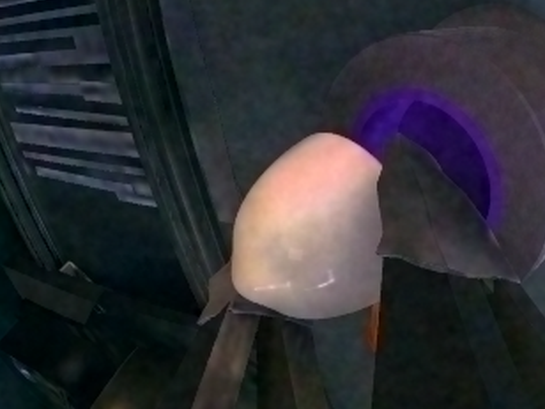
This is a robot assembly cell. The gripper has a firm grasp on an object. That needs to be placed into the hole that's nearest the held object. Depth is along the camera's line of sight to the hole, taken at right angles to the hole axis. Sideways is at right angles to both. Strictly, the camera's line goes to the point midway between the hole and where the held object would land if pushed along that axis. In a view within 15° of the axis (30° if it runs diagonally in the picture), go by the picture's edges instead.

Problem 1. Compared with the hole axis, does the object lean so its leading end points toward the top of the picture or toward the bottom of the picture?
Up
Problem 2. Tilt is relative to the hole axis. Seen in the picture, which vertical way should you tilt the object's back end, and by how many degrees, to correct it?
Up, 6°
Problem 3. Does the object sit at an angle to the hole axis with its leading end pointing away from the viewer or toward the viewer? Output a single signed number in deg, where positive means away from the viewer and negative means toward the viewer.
-8
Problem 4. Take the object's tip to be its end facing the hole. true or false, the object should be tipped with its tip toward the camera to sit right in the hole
false
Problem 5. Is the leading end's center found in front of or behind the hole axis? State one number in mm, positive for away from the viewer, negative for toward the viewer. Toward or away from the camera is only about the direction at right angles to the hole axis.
5
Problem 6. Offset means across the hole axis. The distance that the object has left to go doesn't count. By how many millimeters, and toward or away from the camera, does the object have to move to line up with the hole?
5 mm toward the camera.
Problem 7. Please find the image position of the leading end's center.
(354, 212)
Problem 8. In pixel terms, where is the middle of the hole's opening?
(416, 180)
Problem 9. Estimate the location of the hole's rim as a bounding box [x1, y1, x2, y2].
[356, 99, 490, 256]
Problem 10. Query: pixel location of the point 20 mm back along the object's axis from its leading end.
(283, 256)
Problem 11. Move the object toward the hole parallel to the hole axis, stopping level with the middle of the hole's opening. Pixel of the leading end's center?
(404, 187)
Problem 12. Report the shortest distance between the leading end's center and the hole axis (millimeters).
5
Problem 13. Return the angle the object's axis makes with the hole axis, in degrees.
10
